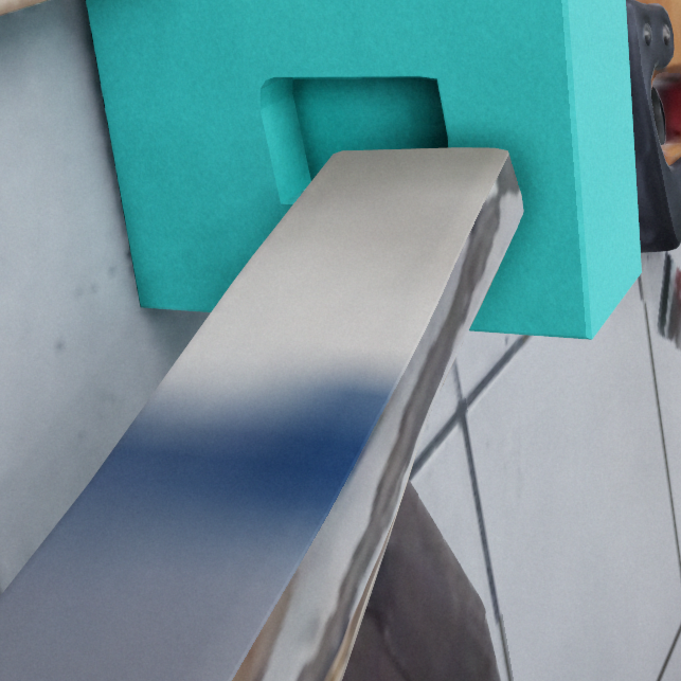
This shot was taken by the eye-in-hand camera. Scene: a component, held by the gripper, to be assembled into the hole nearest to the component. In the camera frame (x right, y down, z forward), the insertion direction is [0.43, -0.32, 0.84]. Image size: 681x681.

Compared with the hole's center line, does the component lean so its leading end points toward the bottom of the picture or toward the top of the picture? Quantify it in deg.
15° up
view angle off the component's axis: 38°
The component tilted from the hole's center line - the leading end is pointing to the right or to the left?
left
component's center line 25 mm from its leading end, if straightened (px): [366, 247]
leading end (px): [429, 198]
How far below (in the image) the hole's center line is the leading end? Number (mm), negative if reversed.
+5.9
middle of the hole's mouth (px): [353, 141]
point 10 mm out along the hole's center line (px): [328, 157]
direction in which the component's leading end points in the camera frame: [0.33, -0.56, 0.76]
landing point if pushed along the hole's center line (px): [444, 186]
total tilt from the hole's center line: 16°
